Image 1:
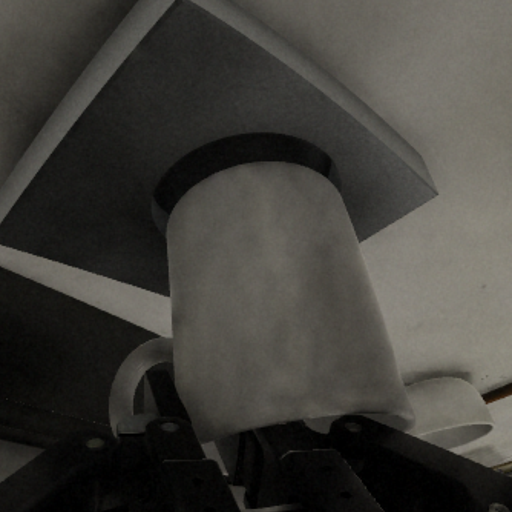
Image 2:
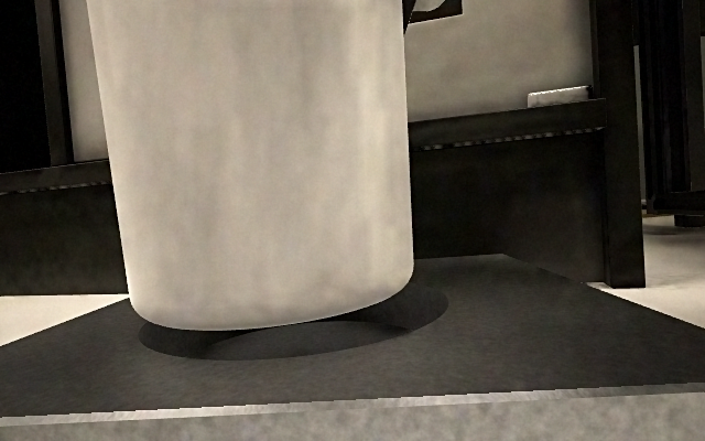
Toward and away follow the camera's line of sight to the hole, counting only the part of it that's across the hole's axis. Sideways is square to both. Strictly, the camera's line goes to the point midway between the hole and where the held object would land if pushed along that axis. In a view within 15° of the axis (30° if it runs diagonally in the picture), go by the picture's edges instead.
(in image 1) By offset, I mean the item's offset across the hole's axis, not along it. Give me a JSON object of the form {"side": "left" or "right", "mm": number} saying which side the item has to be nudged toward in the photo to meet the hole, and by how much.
{"side": "left", "mm": 1}
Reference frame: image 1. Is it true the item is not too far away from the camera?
No
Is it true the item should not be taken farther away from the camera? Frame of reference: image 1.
Yes
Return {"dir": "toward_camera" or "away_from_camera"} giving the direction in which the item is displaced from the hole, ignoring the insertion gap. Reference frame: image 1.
{"dir": "away_from_camera"}
